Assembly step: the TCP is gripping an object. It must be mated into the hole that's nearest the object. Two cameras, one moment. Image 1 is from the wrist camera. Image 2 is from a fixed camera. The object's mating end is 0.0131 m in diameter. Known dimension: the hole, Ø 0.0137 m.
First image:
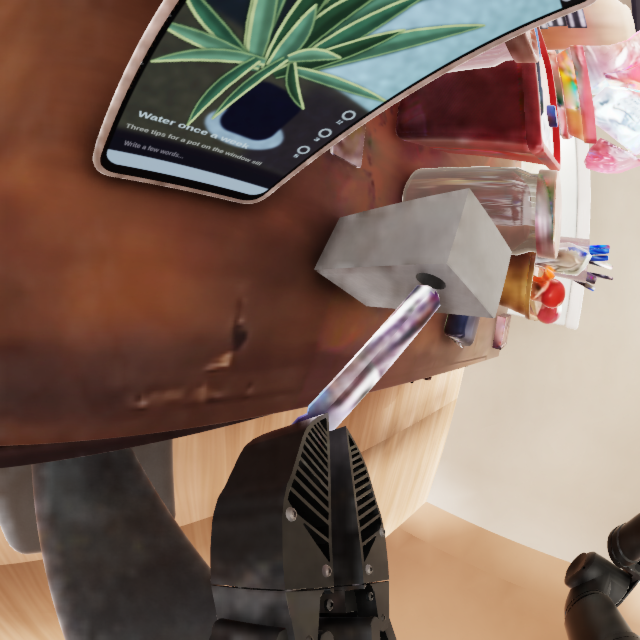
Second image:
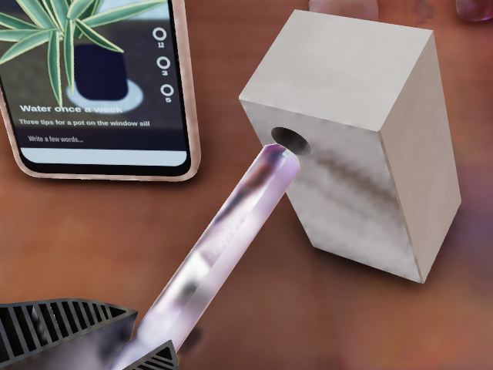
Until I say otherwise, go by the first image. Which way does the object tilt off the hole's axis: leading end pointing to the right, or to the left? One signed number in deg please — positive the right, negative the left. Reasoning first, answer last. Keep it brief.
Leading end at [431, 291]
50 mm back along its center line: [352, 383]
If it were straight, that would be at [386, 404]
The difference has a component of 39.6 px to the left
At about 2.54 px/mm, that's 39.6 / 2.54 = 15.6 mm
Its rear end leans asin(15.6 / 50) = 18° that way, so its leading end points to the right
=> 18
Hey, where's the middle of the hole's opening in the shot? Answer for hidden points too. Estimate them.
[430, 281]
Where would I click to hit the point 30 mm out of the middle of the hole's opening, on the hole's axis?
[406, 346]
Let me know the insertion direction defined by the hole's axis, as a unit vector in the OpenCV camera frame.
[0.41, -0.90, 0.17]
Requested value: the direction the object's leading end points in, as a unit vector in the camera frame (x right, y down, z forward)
[0.67, -0.73, 0.10]
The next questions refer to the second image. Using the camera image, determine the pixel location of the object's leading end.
[287, 151]
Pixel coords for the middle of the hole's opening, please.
[291, 141]
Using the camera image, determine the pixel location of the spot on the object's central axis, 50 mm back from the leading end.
[192, 288]
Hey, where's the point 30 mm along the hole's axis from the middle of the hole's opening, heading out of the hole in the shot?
[244, 221]
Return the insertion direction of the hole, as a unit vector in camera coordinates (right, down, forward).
[0.48, -0.80, 0.37]
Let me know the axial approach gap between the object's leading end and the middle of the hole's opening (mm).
4.3 mm
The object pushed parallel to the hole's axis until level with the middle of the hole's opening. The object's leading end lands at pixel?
[293, 140]
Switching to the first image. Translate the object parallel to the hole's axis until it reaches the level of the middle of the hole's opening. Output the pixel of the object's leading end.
[434, 283]
